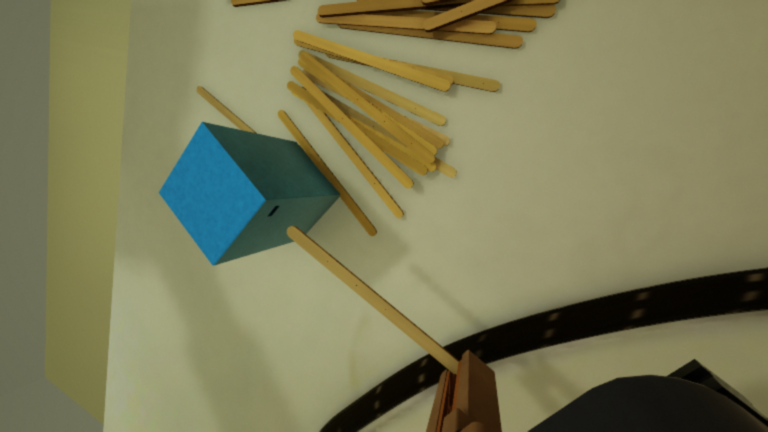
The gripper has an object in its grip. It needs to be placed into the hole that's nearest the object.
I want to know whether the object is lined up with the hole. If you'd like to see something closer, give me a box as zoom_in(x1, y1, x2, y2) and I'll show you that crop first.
zoom_in(240, 180, 350, 290)
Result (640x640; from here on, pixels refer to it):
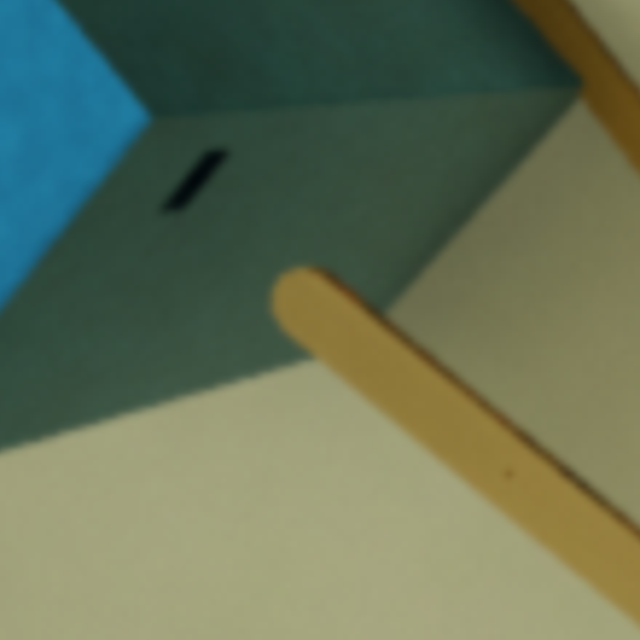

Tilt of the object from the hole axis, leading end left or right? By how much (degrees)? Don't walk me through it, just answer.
left, 10 deg

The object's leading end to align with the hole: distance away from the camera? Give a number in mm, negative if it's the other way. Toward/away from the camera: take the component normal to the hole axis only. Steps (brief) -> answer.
Leading end at [281, 280], hole at [195, 180]
Gap along the axis ≈ 12.7 mm
Pushed straight in, it lands at [184, 162]
Its miss has a component of 21.2 px toward the camera
Scale that way ≈ 5.05 px/mm
Offset = 21.2 / 5.05 = 4.2 mm
=> 4.2

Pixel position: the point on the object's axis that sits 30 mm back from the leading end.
[574, 522]

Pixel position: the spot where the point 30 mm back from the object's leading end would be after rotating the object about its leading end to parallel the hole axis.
[521, 574]

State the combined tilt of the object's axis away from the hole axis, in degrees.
10 deg
